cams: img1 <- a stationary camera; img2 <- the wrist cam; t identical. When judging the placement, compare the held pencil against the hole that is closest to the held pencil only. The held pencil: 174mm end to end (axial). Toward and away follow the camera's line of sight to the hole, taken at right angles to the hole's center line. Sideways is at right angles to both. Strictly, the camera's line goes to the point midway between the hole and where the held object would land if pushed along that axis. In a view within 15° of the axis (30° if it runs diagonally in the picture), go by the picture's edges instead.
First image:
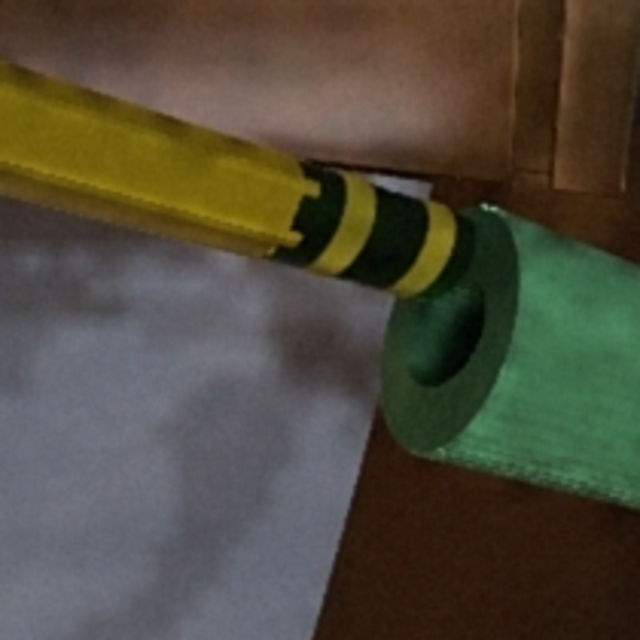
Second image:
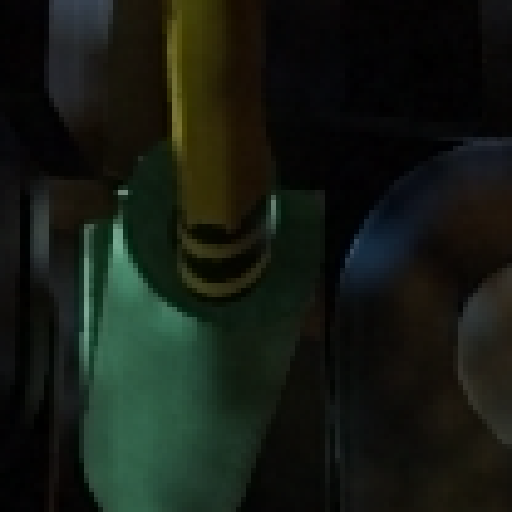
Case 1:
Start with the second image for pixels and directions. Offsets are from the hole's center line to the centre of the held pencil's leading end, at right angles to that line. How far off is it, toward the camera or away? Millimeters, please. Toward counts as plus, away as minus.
+5.2 mm
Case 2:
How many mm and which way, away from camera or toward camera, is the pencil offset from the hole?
5.2 mm toward the camera.
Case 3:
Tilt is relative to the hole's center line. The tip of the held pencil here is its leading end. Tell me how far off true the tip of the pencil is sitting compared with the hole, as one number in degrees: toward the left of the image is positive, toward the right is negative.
-8°
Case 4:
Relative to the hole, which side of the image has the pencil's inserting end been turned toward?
Right
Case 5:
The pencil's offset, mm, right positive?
1.6 mm
